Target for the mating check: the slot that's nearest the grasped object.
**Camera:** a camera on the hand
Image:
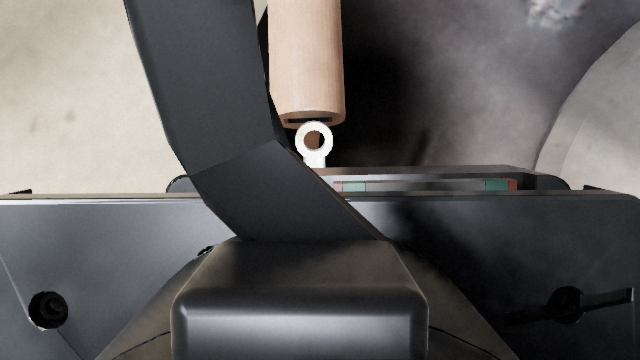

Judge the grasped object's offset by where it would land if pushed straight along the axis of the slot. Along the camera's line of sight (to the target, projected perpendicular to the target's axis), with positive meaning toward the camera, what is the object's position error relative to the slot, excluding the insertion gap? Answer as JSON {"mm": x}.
{"mm": 5.2}
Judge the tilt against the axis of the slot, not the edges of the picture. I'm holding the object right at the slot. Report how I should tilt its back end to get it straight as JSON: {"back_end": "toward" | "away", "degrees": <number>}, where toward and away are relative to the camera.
{"back_end": "toward", "degrees": 21.4}
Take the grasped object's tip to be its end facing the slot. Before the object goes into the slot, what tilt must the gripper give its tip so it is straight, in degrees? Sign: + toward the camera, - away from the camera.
-21.4°
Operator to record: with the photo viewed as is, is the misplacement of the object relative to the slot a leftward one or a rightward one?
Rightward
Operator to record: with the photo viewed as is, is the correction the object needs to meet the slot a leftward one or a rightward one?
Leftward
